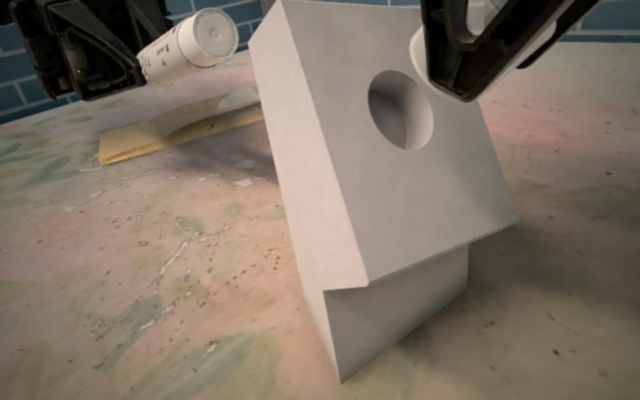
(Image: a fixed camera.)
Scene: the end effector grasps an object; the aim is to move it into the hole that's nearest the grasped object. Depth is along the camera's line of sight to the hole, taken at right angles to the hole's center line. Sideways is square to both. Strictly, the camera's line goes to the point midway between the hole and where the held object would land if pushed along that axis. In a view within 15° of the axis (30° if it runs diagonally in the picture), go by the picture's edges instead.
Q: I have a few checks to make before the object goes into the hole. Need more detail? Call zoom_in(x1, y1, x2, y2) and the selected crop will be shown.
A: zoom_in(330, 0, 590, 260)
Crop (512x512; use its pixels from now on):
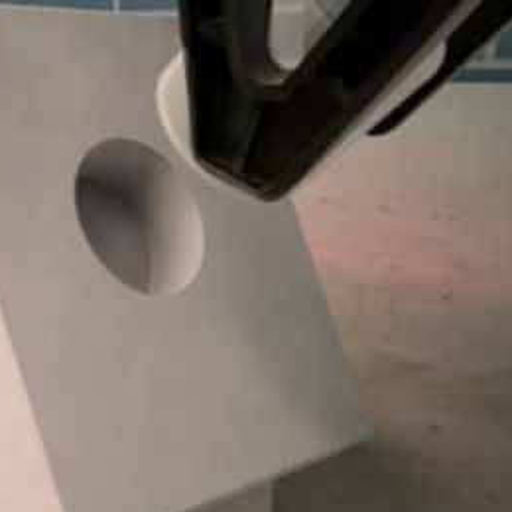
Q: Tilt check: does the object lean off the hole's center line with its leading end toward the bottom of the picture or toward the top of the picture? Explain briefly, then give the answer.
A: Leading end at (231, 130)
10 mm back along its center line: (279, 81)
If it were straight, that would be at (288, 94)
The difference has a component of 15.2 px toward the top of the picture
At about 7.56 px/mm, that's 15.2 / 7.56 = 2.0 mm
Its tail end leans asin(2.0 / 10) = 12° that way, so its leading end points toward the bottom of the picture
Answer: Down
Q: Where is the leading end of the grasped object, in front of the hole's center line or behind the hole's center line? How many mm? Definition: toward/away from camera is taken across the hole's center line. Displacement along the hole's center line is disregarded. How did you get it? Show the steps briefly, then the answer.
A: Leading end at (231, 130), hole at (142, 215)
Gap along the axis ≈ 24.3 mm
Pushed straight in, it lands at (121, 201)
Its miss has a component of 10.8 px toward the viewer
Scale that way ≈ 4.08 px/mm
Offset = 10.8 / 4.08 = 2.6 mm
Answer: In front, 2.6 mm
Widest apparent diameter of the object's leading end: 179 px
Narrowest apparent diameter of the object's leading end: 105 px
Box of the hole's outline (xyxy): [74, 137, 203, 295]
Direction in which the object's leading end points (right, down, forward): [-0.39, 0.39, 0.83]
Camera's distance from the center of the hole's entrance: 14.7 cm
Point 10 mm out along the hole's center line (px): (184, 190)
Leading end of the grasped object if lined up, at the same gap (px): (253, 148)
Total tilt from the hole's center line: 12 deg
